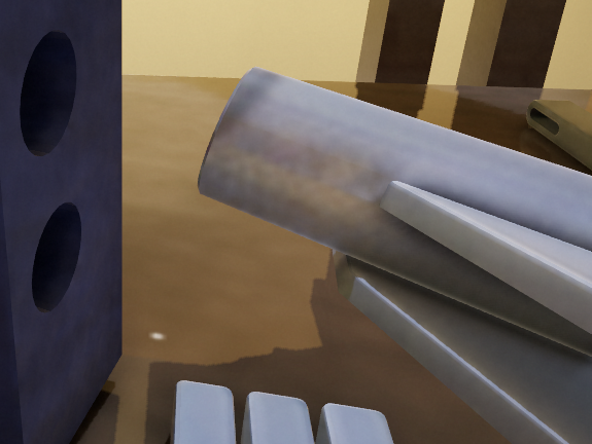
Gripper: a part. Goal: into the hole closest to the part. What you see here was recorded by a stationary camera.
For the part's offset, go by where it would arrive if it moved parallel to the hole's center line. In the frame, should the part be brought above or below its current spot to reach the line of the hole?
Above

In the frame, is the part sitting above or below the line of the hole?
Below

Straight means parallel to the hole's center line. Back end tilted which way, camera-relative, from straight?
Away from the camera.

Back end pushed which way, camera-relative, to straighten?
Toward the camera.

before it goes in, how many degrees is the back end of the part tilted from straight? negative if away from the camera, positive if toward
-3°

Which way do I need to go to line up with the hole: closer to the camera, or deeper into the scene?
Closer to the camera.

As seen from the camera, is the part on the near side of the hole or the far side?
far

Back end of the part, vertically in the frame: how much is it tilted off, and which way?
12°, down
